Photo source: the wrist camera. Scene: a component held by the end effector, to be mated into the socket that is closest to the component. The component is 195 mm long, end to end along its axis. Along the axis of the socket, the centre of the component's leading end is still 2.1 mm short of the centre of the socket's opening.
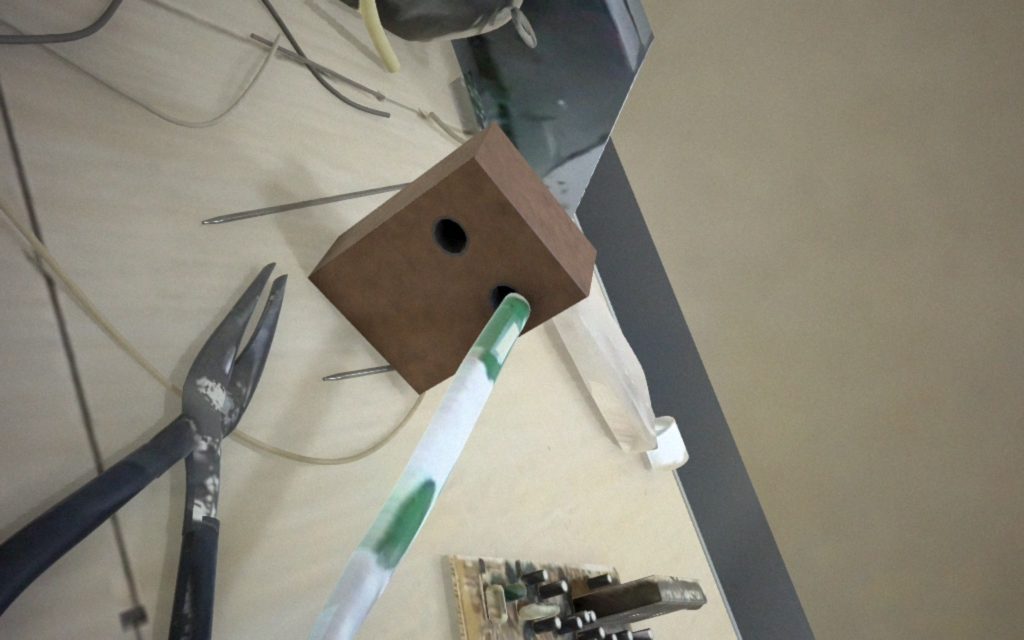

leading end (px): (517, 305)
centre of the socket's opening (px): (506, 301)
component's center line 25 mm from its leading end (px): (493, 348)
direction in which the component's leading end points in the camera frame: [0.32, -0.57, 0.76]
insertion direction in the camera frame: [0.16, -0.53, 0.83]
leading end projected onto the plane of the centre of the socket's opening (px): (518, 302)
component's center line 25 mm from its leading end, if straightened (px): (505, 346)
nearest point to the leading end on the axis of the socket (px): (505, 304)

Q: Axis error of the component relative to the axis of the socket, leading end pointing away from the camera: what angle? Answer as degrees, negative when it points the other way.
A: -6.6

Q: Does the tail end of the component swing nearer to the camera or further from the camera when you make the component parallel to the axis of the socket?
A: nearer
